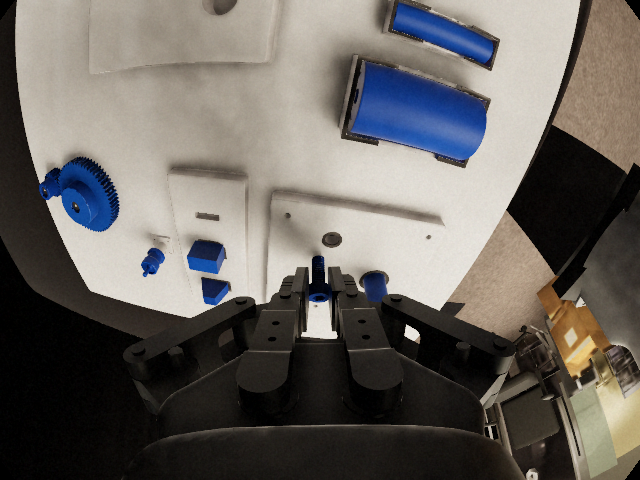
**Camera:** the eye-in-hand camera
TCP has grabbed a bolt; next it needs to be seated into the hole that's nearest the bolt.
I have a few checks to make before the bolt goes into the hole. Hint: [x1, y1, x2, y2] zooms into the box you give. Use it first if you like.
[280, 210, 380, 310]
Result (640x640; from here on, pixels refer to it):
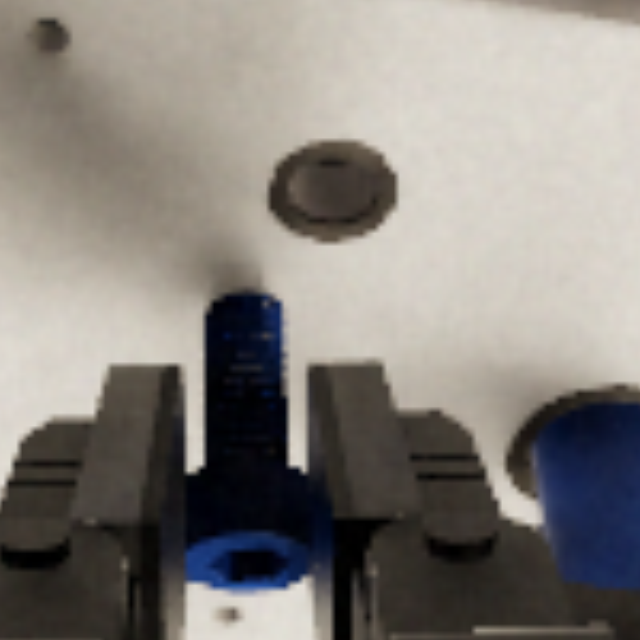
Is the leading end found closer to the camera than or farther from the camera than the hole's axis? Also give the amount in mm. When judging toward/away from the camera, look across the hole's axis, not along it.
12.7 mm farther
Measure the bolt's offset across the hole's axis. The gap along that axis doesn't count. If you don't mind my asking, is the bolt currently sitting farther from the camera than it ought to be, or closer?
farther
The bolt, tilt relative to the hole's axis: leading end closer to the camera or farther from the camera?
closer
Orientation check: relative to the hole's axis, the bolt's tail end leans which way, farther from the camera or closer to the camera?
farther
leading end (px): (243, 311)
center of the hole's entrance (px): (333, 192)
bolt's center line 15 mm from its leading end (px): (246, 439)
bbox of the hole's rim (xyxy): [287, 156, 378, 227]
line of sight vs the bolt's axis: 54.9°
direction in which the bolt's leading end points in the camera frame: [-0.02, -0.78, 0.63]
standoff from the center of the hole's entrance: 3.3 mm
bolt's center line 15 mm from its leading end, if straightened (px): (240, 420)
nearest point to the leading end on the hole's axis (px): (334, 214)
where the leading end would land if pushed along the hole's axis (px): (244, 288)
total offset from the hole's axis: 15.4 mm
